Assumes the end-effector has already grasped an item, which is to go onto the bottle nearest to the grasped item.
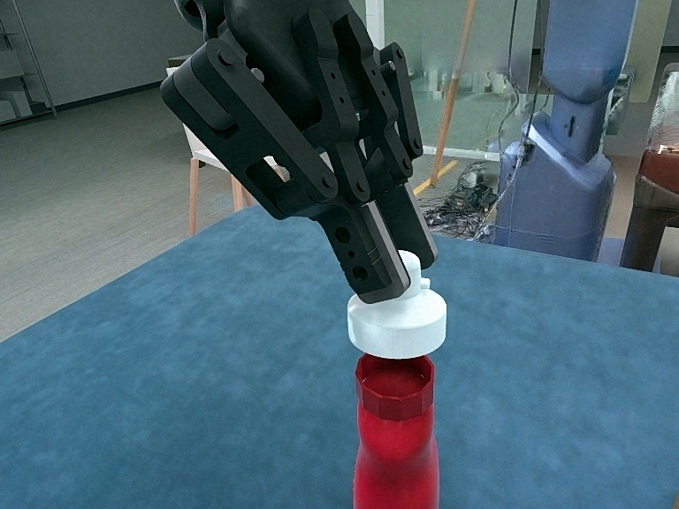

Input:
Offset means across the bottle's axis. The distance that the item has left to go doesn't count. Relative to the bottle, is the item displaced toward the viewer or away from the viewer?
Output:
Away from the viewer

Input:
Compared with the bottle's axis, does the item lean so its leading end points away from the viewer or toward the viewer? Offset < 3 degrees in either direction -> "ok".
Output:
toward

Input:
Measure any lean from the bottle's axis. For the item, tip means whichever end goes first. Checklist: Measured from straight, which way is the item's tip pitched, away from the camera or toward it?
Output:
The tip is pitched 9° toward the camera.

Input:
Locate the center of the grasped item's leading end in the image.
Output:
[396, 333]

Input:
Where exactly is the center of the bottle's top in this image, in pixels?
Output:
[394, 369]

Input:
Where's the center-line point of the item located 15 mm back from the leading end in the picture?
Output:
[396, 302]

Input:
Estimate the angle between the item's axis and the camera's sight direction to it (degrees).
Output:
60 degrees

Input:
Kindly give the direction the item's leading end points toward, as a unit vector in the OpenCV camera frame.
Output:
[0.05, 0.94, 0.35]

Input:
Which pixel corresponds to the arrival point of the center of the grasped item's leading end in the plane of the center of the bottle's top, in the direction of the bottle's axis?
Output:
[397, 367]
